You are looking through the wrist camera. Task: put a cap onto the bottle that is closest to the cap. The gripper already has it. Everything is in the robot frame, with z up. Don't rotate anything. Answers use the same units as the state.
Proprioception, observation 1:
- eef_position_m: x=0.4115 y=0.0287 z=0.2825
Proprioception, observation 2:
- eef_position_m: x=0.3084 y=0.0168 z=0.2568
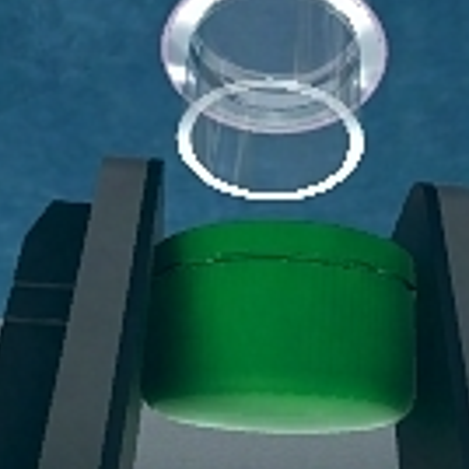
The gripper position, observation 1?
x=0.4115 y=0.0287 z=0.2825
